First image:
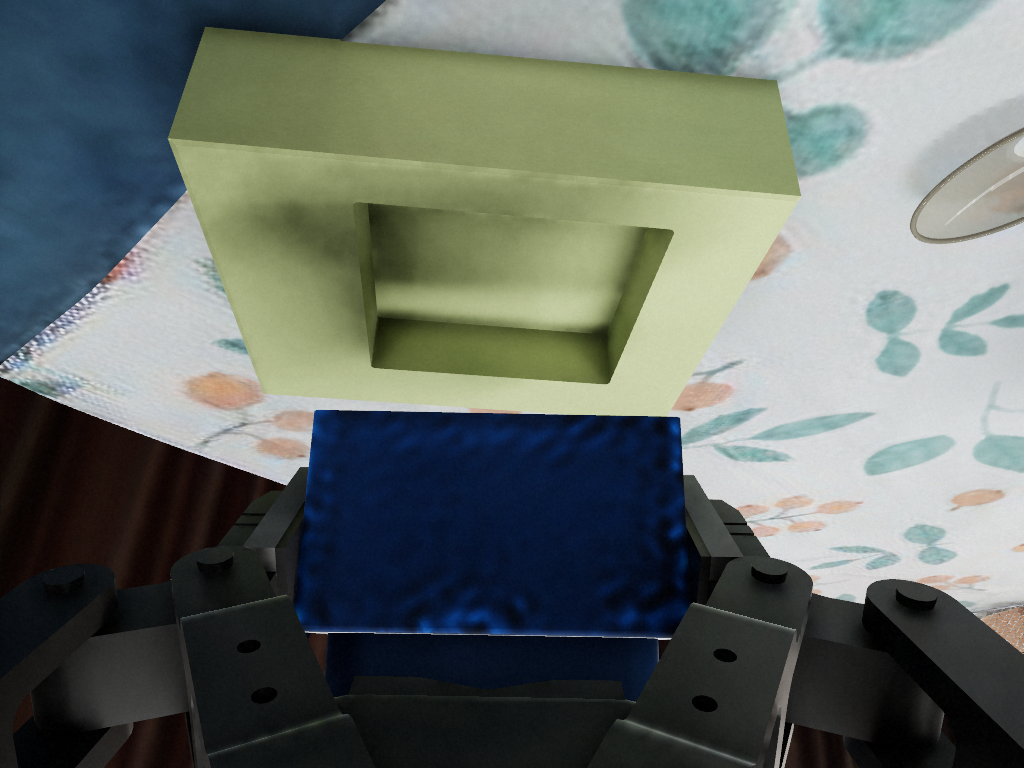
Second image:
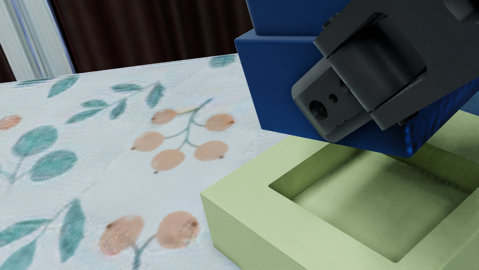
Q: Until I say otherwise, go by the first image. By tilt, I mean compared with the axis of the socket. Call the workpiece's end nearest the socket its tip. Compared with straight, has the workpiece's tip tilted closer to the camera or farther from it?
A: Closer to the camera.

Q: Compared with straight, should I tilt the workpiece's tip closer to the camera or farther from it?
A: Farther from the camera.
